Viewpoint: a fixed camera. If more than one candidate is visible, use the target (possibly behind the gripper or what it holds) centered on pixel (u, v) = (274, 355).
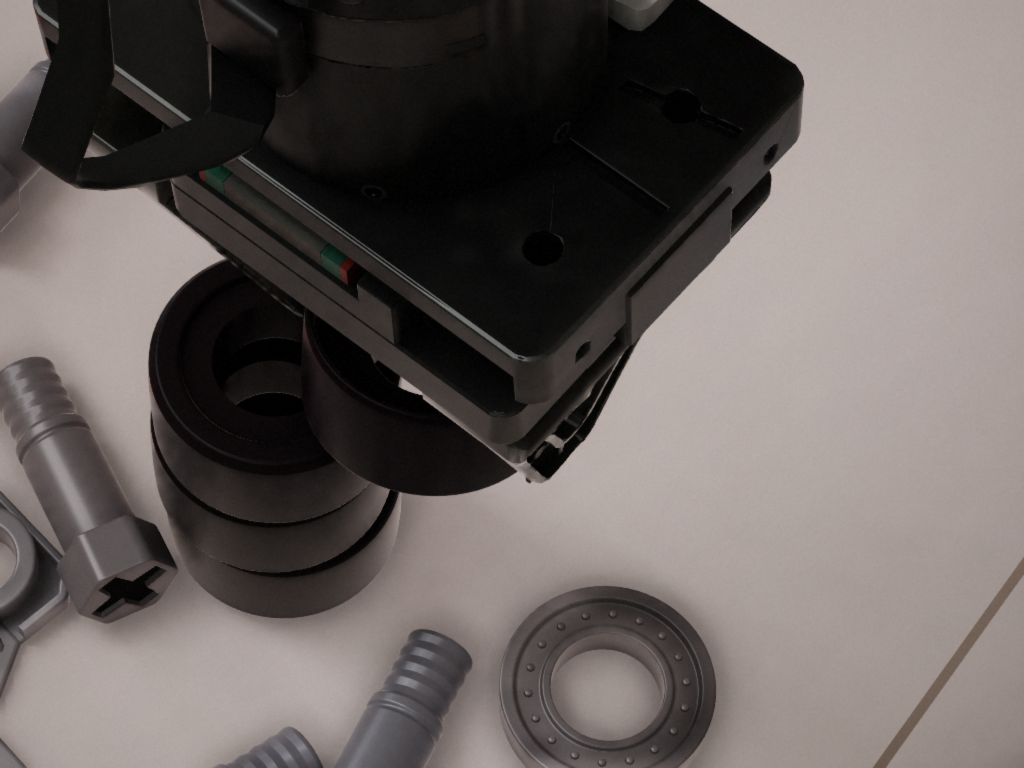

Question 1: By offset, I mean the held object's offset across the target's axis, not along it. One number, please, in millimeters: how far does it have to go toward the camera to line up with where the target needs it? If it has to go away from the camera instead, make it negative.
-10.8 mm

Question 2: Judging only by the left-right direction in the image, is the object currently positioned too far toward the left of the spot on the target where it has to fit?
No

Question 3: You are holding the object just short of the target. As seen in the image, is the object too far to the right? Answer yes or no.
Yes

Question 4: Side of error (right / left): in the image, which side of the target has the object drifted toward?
Right

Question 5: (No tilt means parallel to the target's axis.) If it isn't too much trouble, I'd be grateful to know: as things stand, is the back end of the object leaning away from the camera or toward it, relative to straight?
Away

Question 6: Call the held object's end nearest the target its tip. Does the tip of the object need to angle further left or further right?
Further right

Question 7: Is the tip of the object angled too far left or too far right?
Too far left

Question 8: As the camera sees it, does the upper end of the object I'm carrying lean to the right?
Yes
